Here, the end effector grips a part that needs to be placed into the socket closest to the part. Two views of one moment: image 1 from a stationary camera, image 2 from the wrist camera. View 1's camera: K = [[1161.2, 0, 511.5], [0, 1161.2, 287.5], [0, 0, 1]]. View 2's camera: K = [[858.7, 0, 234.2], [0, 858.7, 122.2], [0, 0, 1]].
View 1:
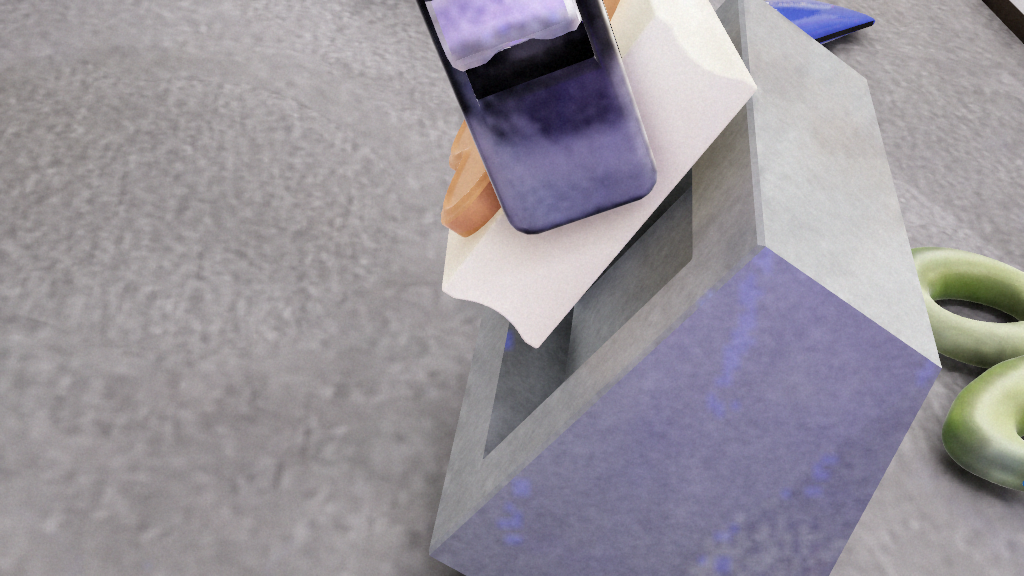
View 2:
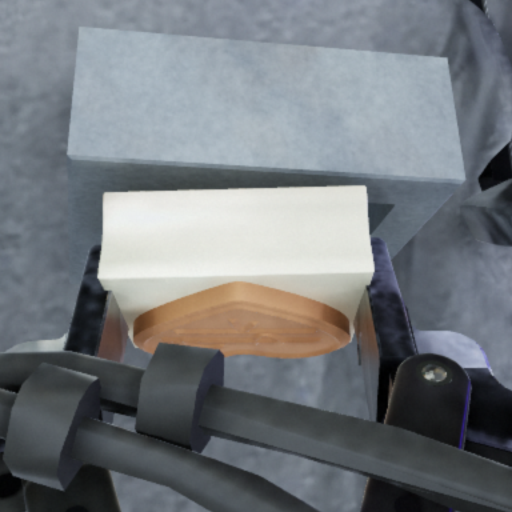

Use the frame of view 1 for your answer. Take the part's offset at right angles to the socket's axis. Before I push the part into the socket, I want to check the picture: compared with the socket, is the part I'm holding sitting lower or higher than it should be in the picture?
higher
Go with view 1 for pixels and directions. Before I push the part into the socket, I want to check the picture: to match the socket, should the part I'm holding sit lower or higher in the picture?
lower
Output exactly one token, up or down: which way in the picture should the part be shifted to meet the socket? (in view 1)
down
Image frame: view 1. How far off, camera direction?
1.4 mm too close to the camera.
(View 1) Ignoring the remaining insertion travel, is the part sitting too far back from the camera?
No.
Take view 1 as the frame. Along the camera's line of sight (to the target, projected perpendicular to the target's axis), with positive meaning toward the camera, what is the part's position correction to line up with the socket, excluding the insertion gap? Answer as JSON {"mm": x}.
{"mm": -1.4}
